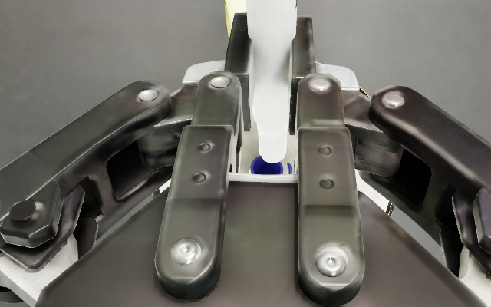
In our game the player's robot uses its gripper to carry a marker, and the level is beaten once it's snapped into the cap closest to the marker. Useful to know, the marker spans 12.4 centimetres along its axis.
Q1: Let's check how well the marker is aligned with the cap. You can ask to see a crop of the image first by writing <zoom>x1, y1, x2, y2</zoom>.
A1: <zoom>220, 110, 340, 230</zoom>
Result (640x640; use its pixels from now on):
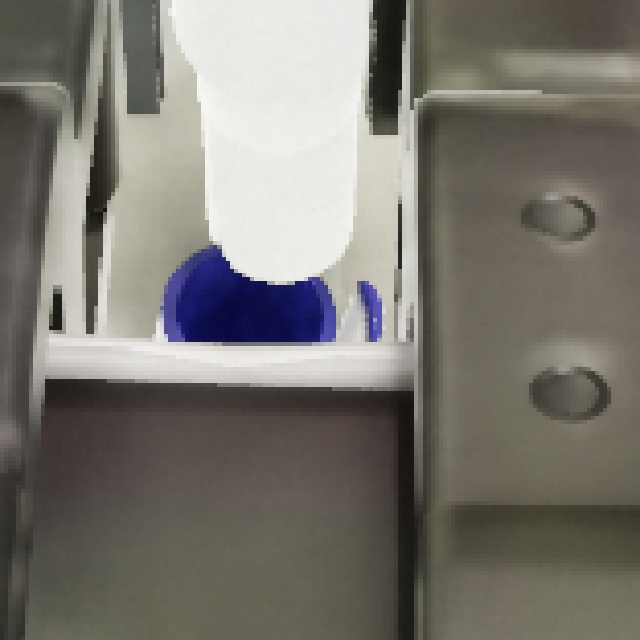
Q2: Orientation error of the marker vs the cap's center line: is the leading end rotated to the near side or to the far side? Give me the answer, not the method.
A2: Far side
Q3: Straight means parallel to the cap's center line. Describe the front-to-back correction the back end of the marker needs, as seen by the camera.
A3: Leaning away from the camera
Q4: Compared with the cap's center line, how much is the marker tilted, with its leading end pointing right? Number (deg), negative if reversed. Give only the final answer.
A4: 8
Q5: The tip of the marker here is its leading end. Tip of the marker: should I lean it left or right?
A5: Left.
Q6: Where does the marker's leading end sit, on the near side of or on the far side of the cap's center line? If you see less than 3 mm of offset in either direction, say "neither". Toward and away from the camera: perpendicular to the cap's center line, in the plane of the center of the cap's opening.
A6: neither
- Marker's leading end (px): (280, 220)
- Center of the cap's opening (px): (250, 314)
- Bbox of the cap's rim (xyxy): [176, 250, 323, 379]
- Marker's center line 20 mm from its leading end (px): (279, 89)
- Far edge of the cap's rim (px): (266, 252)
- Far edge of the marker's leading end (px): (295, 160)
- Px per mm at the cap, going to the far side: 9.7
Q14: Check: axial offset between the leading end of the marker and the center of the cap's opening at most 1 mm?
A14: No
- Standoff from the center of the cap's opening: 19.7 mm
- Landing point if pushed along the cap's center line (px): (250, 333)
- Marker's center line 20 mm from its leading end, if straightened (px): (316, 87)
